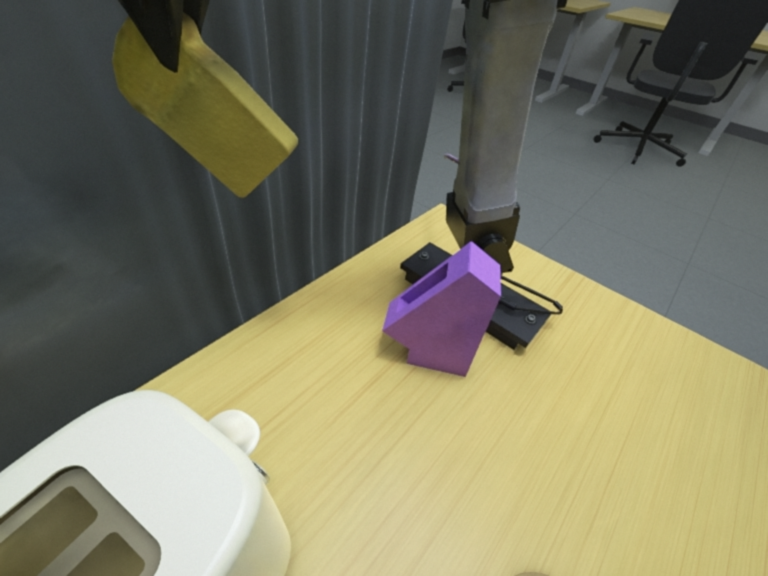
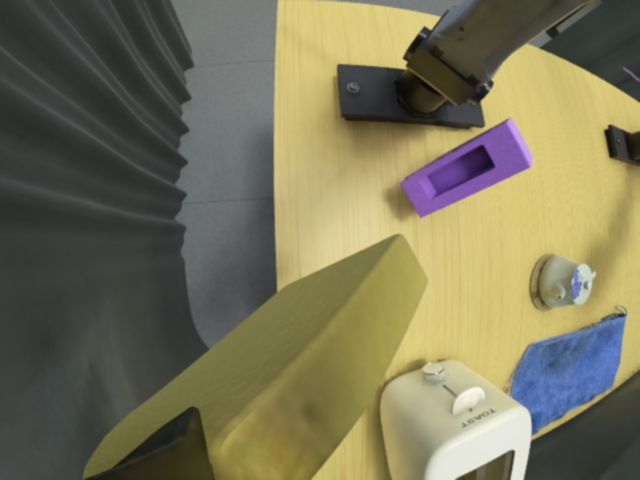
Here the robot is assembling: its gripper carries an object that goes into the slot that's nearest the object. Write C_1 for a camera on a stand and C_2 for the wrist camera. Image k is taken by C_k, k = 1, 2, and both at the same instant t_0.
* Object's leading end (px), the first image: (270, 172)
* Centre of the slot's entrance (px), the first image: (421, 288)
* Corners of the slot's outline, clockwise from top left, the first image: (399, 297), (448, 261), (446, 277), (395, 313)
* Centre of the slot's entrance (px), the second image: (455, 173)
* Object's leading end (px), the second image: (348, 281)
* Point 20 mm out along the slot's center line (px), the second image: (449, 179)
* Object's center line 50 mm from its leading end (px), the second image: (289, 347)
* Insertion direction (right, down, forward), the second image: [0.64, -0.45, 0.62]
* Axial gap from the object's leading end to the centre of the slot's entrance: 191 mm
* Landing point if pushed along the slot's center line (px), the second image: (461, 171)
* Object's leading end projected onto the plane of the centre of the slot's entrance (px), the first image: (425, 286)
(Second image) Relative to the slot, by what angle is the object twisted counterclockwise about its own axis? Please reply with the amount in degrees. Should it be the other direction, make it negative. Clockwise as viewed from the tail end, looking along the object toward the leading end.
0
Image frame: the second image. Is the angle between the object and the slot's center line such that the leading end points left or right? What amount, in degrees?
Left, 9°
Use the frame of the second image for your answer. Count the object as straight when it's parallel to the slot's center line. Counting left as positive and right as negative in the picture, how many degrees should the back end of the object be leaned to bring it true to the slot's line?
9°
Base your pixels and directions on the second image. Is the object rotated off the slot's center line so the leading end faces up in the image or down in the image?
Down
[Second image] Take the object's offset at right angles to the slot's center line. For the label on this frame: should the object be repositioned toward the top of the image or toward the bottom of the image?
Bottom
